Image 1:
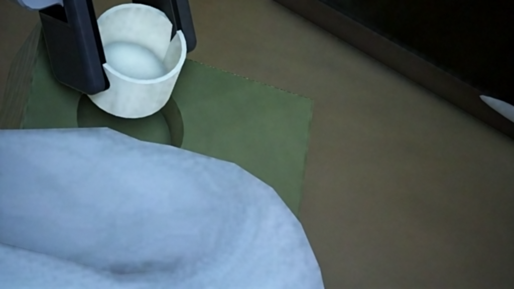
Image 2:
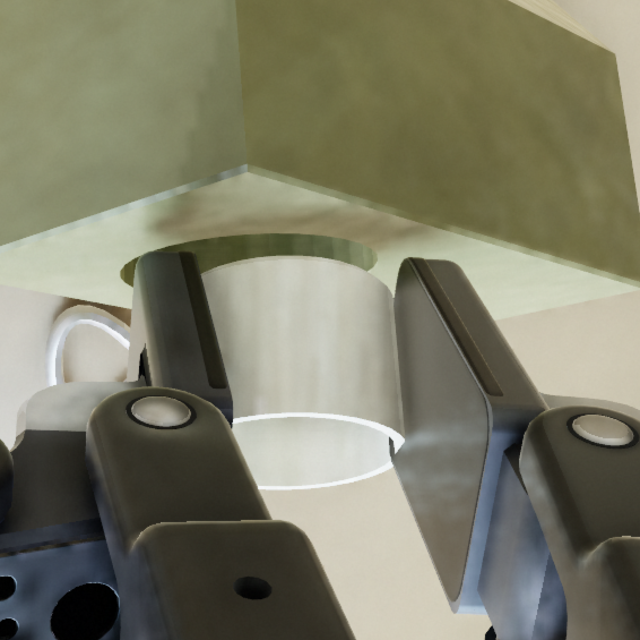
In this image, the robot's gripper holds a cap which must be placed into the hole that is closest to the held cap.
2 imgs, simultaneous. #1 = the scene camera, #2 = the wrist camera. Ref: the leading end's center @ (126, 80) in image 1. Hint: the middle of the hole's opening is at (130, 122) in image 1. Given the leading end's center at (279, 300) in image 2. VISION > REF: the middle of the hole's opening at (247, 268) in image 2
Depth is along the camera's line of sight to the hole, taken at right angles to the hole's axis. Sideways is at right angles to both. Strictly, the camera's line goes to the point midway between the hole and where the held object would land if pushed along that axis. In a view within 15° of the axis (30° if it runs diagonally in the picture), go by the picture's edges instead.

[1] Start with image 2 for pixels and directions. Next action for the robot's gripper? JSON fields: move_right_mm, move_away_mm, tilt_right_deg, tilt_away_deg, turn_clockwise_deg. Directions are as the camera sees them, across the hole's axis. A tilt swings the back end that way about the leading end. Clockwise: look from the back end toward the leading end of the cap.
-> {"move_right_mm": -3.6, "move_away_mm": 9.7, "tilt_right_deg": 1, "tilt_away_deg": 11, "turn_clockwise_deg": 0}
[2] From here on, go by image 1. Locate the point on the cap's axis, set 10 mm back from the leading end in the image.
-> (133, 60)
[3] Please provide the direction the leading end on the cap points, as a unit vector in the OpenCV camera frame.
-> [-0.26, 0.51, 0.82]
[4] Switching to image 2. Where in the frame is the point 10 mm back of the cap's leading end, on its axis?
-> (284, 381)
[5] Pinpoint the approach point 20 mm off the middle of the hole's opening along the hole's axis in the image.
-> (259, 430)
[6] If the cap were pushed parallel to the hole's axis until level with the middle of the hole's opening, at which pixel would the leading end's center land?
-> (275, 246)
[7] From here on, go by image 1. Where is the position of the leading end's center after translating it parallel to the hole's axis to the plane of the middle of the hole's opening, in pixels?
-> (118, 89)
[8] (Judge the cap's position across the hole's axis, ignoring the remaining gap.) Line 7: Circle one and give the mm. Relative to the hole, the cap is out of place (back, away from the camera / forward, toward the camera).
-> Back, away from the camera, 5.5 mm
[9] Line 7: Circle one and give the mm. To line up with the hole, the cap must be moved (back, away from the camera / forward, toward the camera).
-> Forward, toward the camera, 5.5 mm
